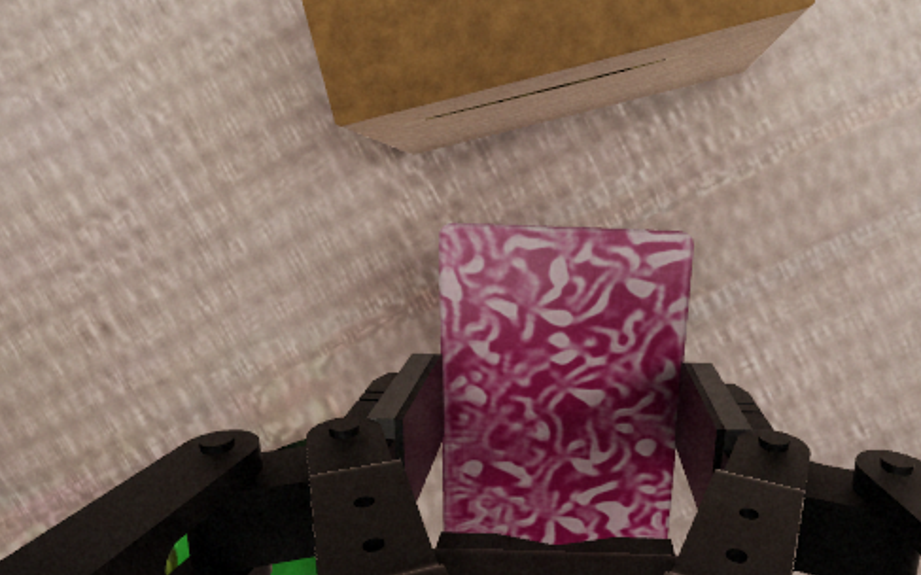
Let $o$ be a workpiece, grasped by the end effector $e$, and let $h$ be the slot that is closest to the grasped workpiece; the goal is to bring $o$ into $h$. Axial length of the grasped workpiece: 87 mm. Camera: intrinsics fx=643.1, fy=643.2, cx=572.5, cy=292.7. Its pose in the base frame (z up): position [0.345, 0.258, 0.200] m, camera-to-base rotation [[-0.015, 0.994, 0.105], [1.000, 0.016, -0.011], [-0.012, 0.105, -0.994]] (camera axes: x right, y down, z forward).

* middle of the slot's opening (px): [544, 90]
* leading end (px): [566, 226]
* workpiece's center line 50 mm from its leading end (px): [559, 431]
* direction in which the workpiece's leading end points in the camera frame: [0.04, -0.96, -0.26]
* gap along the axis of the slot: 3.2 cm
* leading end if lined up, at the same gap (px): [576, 224]
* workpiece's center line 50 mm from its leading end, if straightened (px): [617, 439]
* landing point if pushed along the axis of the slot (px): [531, 80]

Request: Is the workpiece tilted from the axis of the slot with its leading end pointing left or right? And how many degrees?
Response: right, 15 deg

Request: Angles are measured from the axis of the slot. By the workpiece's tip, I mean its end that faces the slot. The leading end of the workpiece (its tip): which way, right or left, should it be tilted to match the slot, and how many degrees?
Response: Left, 15°

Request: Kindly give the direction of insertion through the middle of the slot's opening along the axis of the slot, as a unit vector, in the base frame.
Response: [-0.97, -0.25, 0.00]

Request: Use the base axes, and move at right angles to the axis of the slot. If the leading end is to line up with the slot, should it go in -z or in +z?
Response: -z

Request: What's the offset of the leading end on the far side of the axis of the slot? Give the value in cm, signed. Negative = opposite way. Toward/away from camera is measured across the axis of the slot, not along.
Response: -1.3

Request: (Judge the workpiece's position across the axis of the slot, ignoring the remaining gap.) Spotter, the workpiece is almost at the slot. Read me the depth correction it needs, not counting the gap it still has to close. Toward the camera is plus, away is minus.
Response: -13 mm

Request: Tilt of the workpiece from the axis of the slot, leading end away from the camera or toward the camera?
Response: toward

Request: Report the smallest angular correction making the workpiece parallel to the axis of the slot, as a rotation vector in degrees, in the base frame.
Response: [2, -9, 16]

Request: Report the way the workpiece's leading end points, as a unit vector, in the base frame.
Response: [-0.99, 0.02, 0.16]

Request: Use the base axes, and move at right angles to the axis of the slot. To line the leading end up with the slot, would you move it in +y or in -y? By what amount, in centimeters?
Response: +y, 0.2 cm
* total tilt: 18 deg
